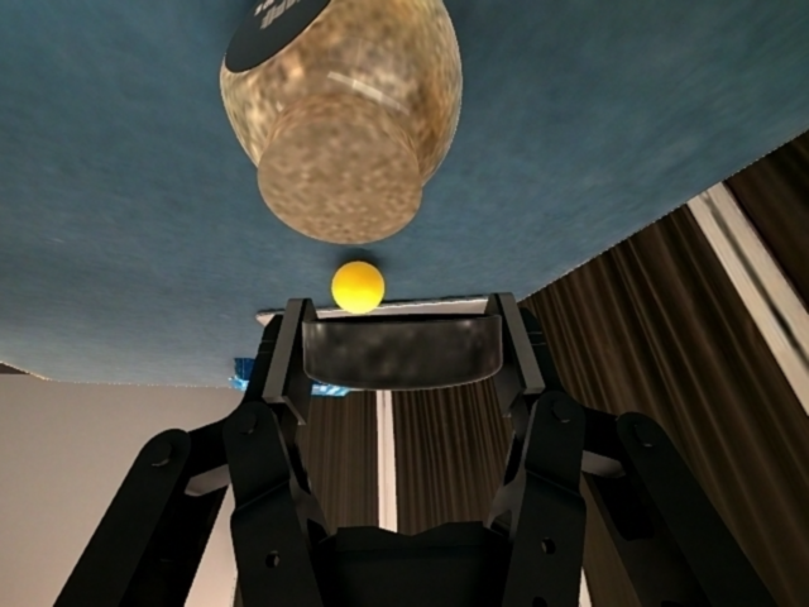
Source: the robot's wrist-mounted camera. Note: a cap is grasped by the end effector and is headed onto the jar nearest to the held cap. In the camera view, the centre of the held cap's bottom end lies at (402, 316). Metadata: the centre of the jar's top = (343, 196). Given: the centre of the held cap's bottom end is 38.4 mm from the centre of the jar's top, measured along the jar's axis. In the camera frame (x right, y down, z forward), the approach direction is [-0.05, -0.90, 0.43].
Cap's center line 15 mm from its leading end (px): (403, 360)
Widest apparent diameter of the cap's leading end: 198 px
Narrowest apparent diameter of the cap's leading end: 9 px
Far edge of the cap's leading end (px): (394, 314)
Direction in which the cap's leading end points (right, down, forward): [-0.03, -1.00, 0.00]
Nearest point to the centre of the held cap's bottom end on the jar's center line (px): (339, 296)
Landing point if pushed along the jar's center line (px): (397, 226)
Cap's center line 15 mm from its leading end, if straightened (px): (404, 359)
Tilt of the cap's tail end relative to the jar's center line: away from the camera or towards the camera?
Away
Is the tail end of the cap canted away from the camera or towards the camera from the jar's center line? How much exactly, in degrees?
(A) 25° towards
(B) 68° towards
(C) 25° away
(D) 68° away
C
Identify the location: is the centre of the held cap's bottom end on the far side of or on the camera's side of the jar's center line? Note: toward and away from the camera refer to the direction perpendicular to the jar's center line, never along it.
Far side
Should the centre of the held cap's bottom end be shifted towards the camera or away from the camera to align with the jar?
Towards
